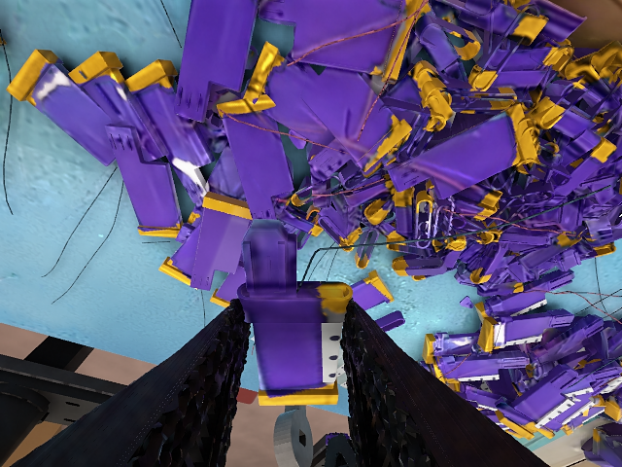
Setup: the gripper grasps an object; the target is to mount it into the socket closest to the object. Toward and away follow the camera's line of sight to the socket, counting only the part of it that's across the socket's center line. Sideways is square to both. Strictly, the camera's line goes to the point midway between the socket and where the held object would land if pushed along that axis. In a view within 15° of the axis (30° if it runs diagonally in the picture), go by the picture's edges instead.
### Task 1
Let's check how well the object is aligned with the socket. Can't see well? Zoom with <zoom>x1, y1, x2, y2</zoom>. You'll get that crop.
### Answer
<zoom>260, 367, 360, 467</zoom>
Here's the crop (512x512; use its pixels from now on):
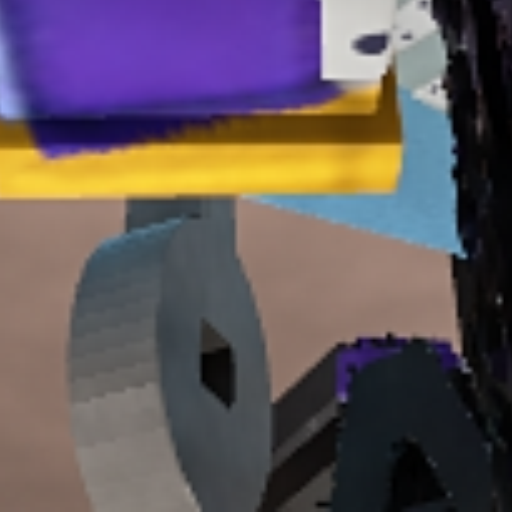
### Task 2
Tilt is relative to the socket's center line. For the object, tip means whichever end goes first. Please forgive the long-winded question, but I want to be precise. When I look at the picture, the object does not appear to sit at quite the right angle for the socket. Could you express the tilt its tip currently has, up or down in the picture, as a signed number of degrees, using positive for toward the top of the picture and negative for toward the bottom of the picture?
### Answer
+13°
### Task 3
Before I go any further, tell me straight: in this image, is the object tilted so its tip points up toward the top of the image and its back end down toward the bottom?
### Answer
Yes
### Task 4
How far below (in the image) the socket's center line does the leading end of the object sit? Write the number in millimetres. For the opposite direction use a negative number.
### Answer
7
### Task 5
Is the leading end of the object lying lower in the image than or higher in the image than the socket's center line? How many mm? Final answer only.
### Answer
7 mm lower
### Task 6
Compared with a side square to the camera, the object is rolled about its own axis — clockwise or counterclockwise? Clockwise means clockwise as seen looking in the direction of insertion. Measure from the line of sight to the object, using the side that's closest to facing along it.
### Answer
Clockwise
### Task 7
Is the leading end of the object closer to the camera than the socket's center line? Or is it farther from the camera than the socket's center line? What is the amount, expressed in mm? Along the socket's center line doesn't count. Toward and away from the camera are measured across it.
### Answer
Can't tell exactly from this view: probably between 8 mm closer and 2 mm farther. I'd look again from closer, or from another side.
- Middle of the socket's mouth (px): (217, 364)
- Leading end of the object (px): (342, 380)
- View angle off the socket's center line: 65°
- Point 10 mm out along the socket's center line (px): (262, 352)
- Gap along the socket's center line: 26 mm
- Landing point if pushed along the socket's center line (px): (220, 410)
